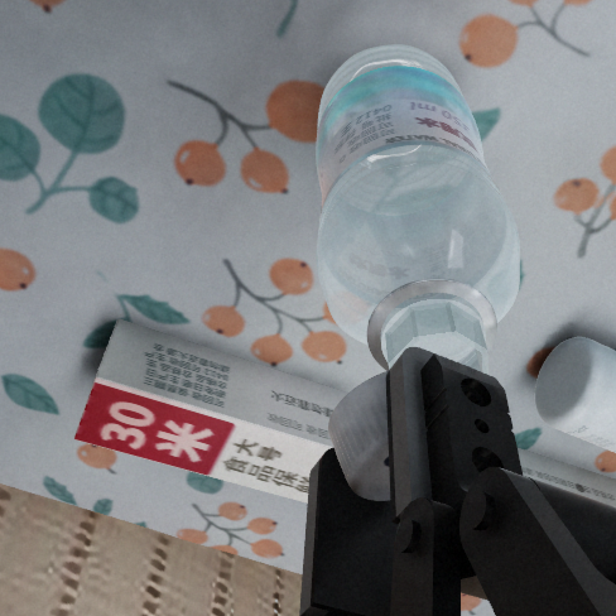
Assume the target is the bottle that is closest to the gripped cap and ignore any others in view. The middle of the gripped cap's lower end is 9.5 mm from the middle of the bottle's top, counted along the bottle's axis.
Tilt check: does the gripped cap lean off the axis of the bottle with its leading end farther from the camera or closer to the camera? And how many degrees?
Closer, 13°
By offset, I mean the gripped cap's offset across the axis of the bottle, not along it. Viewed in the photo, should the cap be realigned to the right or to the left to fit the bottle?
Right
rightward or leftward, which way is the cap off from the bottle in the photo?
leftward
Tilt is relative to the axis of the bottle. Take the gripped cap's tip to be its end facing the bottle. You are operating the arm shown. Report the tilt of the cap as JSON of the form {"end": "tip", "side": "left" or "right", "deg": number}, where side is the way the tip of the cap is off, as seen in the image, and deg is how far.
{"end": "tip", "side": "left", "deg": 16}
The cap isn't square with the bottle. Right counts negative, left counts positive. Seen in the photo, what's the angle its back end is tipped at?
-16°
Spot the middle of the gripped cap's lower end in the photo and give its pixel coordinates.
[391, 409]
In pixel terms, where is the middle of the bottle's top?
[439, 372]
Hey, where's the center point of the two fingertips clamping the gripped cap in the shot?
[398, 444]
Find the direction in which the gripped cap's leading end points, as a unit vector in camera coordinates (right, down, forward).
[-0.34, -0.68, 0.65]
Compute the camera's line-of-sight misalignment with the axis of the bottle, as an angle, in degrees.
42°
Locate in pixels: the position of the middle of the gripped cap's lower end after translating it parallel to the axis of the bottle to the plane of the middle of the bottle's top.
[388, 380]
